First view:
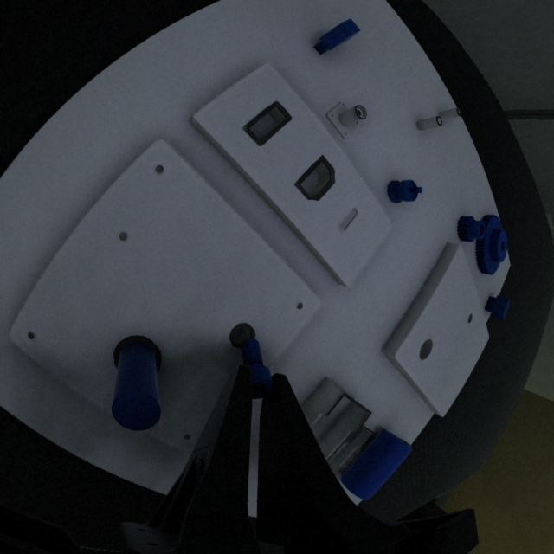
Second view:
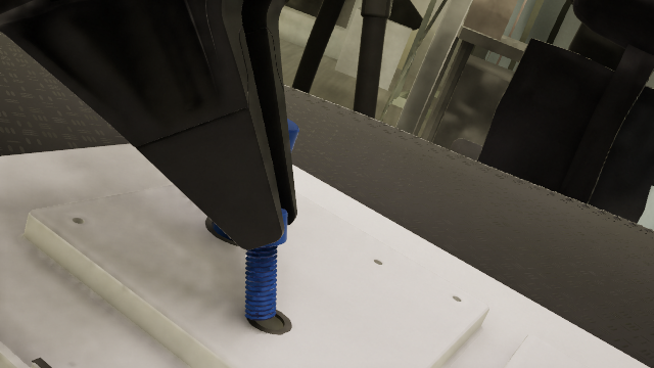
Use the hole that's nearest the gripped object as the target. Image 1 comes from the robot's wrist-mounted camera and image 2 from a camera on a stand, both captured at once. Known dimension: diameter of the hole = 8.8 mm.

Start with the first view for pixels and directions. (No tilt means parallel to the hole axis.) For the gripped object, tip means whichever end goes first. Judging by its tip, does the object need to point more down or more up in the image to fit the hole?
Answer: down
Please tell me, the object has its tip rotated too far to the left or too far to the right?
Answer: Too far to the right.
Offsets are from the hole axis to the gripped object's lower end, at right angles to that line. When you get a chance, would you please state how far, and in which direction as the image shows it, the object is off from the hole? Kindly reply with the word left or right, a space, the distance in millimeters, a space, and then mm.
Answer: right 2.7 mm
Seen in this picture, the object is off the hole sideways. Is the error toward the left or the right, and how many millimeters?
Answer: Toward the right, 2.7 mm
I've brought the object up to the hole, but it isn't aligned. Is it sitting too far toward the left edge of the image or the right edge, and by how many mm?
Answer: The right edge, 2.7 mm
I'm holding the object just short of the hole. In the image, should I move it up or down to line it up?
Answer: up
